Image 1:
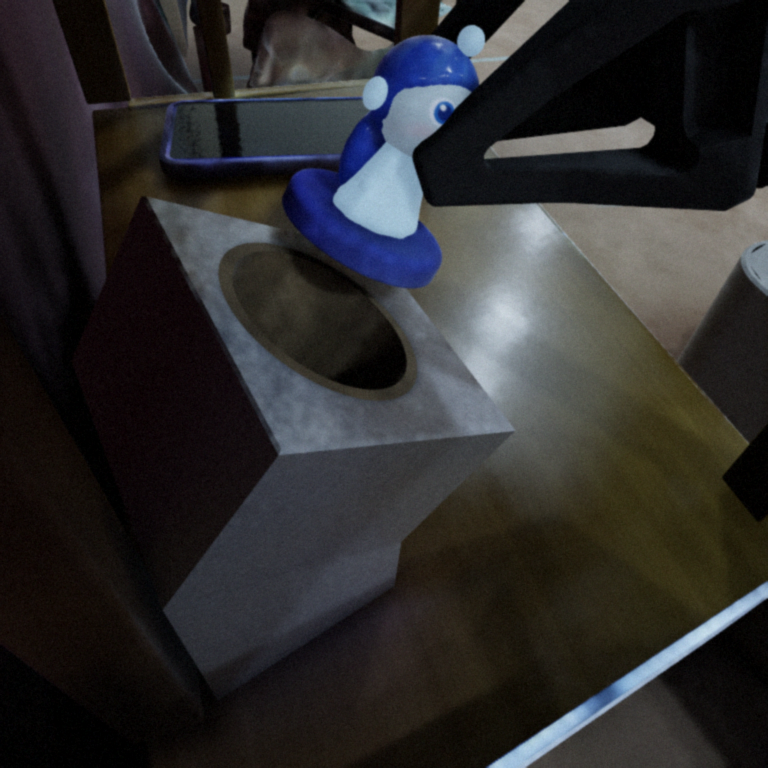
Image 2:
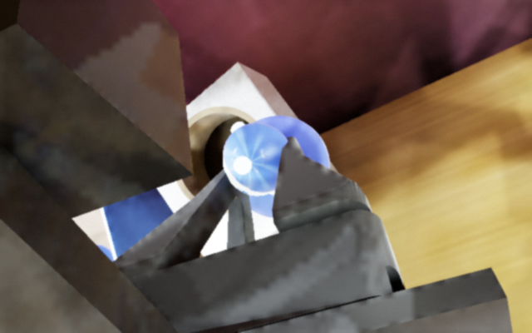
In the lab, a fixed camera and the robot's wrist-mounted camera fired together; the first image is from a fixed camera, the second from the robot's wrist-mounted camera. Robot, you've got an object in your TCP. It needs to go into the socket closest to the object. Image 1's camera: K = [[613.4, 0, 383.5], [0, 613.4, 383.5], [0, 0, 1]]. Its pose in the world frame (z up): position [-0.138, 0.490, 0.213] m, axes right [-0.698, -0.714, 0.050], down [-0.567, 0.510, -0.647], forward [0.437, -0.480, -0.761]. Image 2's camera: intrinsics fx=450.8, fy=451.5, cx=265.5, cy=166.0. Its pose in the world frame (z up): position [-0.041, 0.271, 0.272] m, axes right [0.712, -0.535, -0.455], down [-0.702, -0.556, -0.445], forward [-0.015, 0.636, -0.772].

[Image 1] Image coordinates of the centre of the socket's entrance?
[325, 316]
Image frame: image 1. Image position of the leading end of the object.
[359, 237]
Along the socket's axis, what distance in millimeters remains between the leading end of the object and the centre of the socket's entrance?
9 mm
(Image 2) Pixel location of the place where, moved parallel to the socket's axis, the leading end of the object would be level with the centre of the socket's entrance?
[284, 165]
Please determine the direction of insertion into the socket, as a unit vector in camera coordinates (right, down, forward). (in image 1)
[-0.55, 0.67, 0.50]
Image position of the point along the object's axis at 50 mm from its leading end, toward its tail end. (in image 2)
[246, 163]
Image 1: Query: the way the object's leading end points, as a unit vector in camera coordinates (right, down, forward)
[-0.48, 0.72, 0.51]
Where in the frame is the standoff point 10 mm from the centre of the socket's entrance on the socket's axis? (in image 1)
[347, 283]
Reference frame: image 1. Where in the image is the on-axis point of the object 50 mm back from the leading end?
[460, 52]
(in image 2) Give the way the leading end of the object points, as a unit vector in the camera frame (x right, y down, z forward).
[0.26, 0.03, 0.97]
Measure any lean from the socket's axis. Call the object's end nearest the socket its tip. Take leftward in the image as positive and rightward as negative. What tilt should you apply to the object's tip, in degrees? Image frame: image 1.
5°
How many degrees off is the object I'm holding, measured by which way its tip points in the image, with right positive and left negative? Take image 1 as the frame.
5°
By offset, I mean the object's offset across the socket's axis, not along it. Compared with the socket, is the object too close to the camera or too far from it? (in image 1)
Too far
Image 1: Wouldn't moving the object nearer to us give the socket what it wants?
Yes
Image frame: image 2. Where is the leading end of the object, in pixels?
[279, 167]
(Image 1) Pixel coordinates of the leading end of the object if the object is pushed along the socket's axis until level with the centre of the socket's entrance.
[342, 263]
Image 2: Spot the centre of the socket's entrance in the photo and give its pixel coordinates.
[220, 160]
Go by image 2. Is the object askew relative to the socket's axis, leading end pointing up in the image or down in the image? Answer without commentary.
Down
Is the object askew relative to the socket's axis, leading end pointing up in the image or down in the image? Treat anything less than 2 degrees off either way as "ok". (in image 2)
Down
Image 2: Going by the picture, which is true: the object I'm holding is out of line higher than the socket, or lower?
lower
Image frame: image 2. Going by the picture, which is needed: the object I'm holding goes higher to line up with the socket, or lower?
higher
